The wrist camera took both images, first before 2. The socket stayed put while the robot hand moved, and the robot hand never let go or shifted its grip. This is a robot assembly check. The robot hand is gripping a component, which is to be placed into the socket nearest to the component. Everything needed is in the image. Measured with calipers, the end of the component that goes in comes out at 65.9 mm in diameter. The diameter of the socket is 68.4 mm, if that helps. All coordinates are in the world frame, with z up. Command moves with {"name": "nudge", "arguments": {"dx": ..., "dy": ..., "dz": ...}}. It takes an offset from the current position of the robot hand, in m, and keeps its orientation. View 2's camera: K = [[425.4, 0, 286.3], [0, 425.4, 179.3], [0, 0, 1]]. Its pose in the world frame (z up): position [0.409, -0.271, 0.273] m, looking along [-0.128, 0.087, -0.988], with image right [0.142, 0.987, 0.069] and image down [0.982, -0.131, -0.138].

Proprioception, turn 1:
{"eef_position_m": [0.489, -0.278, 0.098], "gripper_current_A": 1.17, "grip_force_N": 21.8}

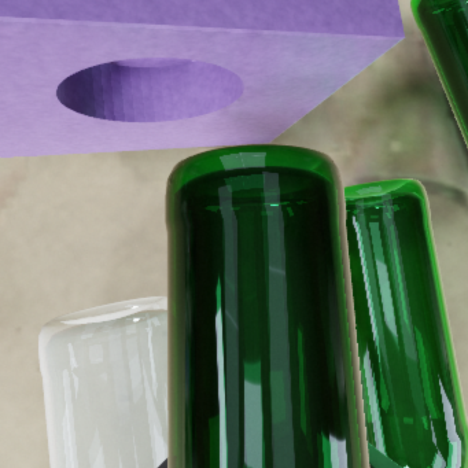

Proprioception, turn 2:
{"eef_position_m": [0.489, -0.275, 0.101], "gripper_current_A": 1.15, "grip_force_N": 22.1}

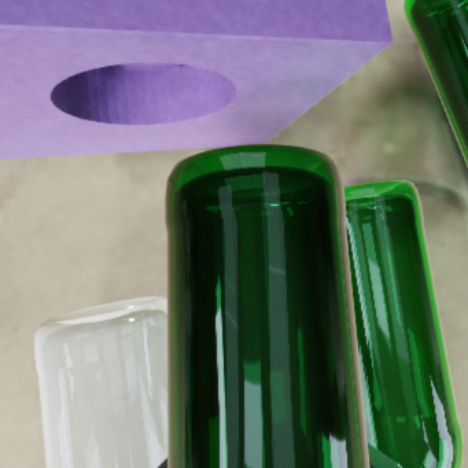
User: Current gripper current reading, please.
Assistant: 1.15 A
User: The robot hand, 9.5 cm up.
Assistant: {"name": "nudge", "arguments": {"dx": 0.000, "dy": 0.000, "dz": 0.095}}
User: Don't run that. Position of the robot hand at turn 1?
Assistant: [0.489, -0.278, 0.098]
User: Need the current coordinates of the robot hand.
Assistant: [0.489, -0.275, 0.101]
